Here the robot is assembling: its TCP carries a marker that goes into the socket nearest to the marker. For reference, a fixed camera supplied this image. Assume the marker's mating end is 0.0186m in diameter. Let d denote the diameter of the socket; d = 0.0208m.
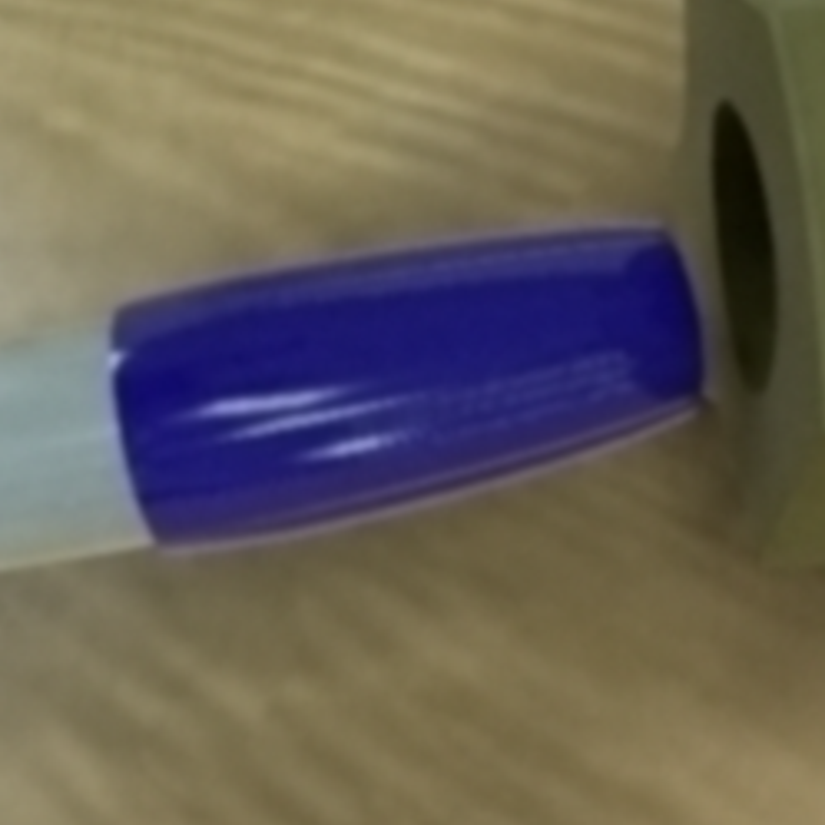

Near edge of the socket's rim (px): [774, 239]
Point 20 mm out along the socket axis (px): [488, 273]
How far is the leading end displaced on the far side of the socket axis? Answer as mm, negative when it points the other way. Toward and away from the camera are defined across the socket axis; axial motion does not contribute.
7.2
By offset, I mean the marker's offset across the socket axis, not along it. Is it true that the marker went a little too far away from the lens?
Yes
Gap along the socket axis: 5.2 mm
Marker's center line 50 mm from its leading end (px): [86, 440]
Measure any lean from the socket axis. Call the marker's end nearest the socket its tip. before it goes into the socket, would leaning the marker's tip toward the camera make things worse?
no
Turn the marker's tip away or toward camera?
toward
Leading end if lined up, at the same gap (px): [677, 253]
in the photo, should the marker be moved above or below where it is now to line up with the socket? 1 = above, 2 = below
1
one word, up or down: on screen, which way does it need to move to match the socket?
up
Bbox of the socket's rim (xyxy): [711, 97, 777, 396]
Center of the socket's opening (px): [742, 247]
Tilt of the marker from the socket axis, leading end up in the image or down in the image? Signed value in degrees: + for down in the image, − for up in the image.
-6
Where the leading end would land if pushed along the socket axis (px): [731, 313]
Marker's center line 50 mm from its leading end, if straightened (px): [107, 369]
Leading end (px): [671, 318]
